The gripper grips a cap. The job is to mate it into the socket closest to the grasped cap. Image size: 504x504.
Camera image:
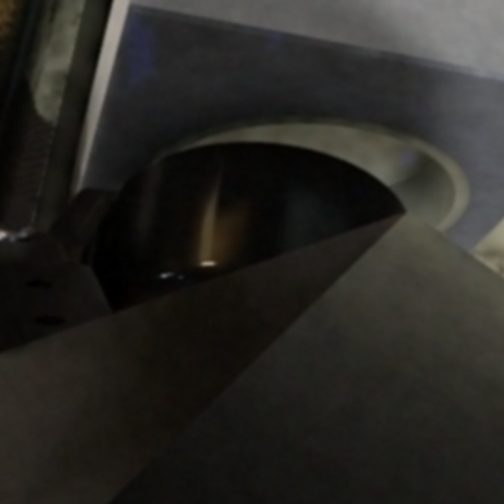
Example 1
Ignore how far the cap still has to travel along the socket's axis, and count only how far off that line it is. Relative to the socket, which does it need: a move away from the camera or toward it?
away
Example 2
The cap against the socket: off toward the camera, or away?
toward the camera
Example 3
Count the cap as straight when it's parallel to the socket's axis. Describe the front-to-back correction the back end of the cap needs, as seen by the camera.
Leaning away from the camera
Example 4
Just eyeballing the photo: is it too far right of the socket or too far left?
It's too far left.
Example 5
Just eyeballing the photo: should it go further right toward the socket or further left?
It should go further right.
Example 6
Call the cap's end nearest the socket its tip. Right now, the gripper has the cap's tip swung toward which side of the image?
Right
